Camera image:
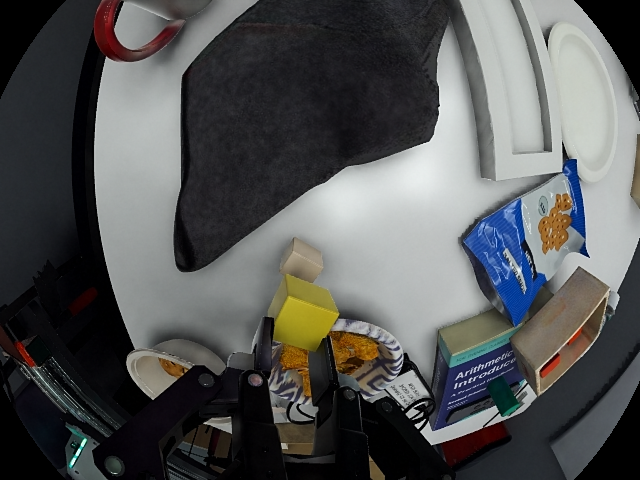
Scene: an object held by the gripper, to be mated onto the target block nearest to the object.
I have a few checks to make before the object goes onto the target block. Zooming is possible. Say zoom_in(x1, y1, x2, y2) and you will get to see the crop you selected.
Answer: zoom_in(230, 220, 380, 370)
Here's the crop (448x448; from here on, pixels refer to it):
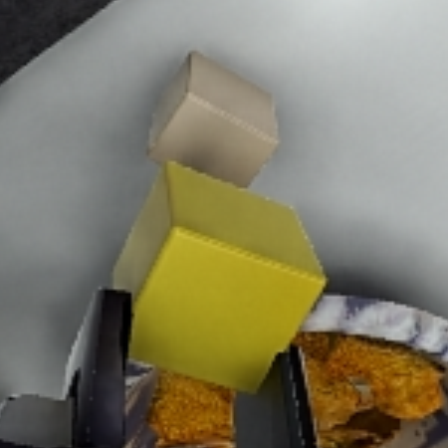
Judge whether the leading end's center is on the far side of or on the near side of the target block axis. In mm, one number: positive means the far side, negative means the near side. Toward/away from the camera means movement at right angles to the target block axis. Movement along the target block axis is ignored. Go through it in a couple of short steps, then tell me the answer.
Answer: Leading end at [202, 240], target block at [211, 151]
Gap along the axis ≈ 34.6 mm
Pushed straight on, it lands at [210, 159]
Its miss has a component of 7.7 px to the far side
Scale that way ≈ 3.45 px/mm
Offset = 7.7 / 3.45 = 2.2 mm
Answer: 2.2
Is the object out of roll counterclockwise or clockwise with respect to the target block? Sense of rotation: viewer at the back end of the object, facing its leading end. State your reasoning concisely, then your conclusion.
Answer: Across its leading end, its midline runs from [137, 216] to [265, 263]
Matched to the target block, that would run from [140, 210] to [262, 268]
So it's rolled about 6° counterclockwise
Answer: Counterclockwise
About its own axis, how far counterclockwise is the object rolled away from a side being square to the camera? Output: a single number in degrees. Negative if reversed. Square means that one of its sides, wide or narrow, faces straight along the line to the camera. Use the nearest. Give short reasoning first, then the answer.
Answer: Across its leading end, its midline runs from [137, 216] to [265, 263]
Square to the camera, that would run from [132, 248] to [272, 232]
So it's rolled about 30° clockwise
Answer: -30
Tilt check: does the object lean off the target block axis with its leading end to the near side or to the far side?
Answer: Far side
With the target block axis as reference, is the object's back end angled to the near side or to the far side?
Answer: Near side
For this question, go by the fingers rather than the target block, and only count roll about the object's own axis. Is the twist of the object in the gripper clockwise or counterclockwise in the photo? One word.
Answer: clockwise
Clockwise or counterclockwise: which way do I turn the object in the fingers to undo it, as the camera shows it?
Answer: counterclockwise
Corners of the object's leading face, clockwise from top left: [164, 157], [295, 207], [237, 313], [111, 271]
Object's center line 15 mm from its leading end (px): [207, 279]
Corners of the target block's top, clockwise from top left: [186, 91], [281, 144], [235, 206], [144, 158]
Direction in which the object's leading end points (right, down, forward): [-0.14, -0.26, 0.95]
